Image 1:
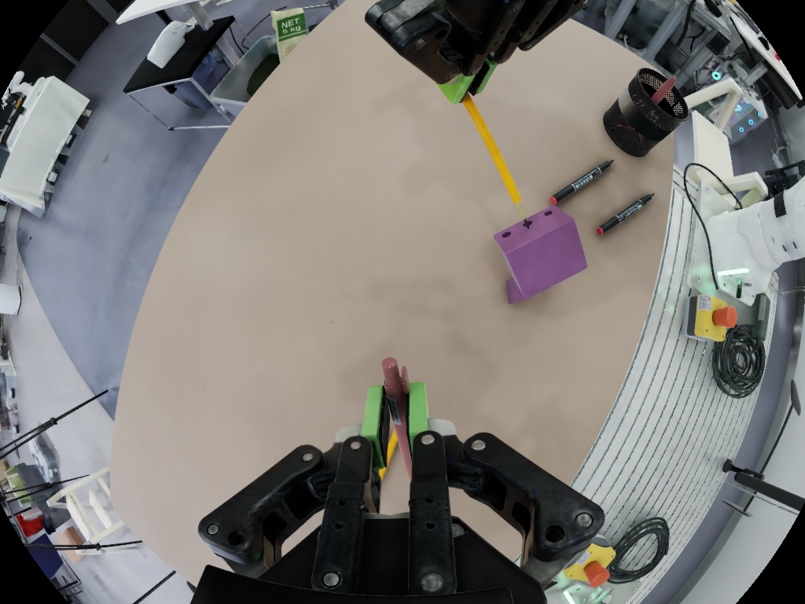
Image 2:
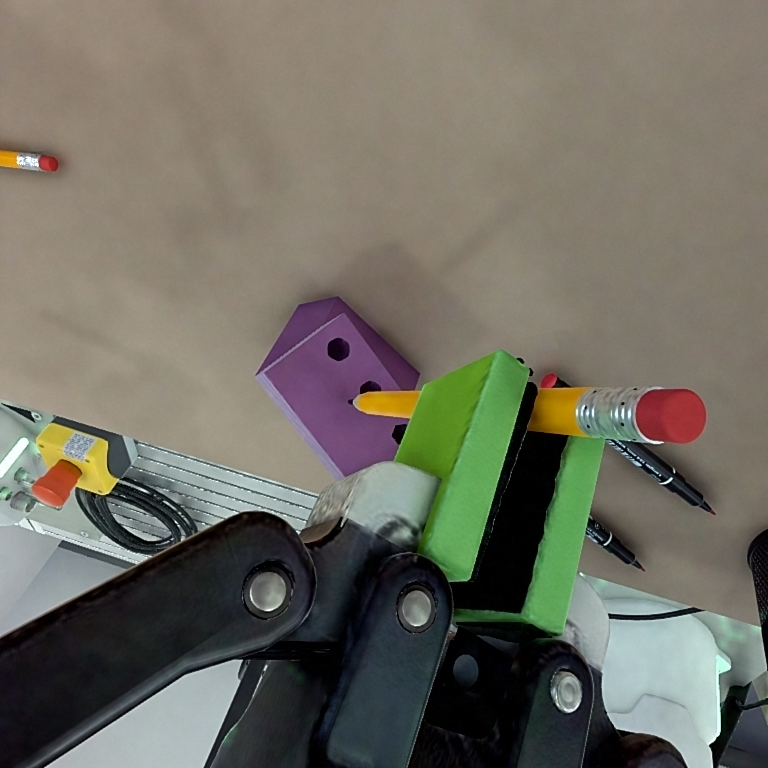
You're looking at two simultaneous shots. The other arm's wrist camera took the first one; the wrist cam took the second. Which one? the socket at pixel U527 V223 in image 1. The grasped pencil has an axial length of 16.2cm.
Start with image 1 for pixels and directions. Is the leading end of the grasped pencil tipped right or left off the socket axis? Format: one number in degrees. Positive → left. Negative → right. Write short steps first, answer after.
Leading end at (528, 228)
50 mm back along its center line: (504, 173)
If it were straight, that would be at (504, 174)
The difference has a component of 0.7 px right
At about 1.3 px/mm, that's 0.7 / 1.3 = 0.5 mm
Its rear end leans asin(0.5 / 50) = 1° that way, so its leading end points left
Answer: +1

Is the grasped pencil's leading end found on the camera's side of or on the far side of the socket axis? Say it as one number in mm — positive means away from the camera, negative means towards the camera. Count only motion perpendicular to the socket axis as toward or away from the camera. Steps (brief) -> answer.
Image 1: leading end at (528, 228), socket at (527, 223)
Image 2: leading end at (349, 401), socket at (370, 392)
Let g be the gap along the axis, d the offset away from image 1's camera, and s the offset to the right in image 1
s ≈ -0.5 mm
In image 1 it looks -4.0 mm out along the axis: 0.89 g + 0.45 d = -4.0
In image 2 it looks -8.1 mm out along the axis: 0.26 g + 0.87 d + 0.42 s = -8.1
Solving: g = 0.1 mm, d = -9.1 mm
Answer: -9.1

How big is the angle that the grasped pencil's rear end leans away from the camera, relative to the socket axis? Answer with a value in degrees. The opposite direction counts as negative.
+1
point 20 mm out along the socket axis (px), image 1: (518, 203)
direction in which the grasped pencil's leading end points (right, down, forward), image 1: [0.51, 0.73, 0.46]
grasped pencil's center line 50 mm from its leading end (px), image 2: (390, 403)
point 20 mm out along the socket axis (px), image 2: (385, 392)
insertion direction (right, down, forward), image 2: [-0.28, 0.02, 0.96]
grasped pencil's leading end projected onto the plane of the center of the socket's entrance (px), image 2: (349, 401)
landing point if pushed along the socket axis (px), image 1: (528, 228)
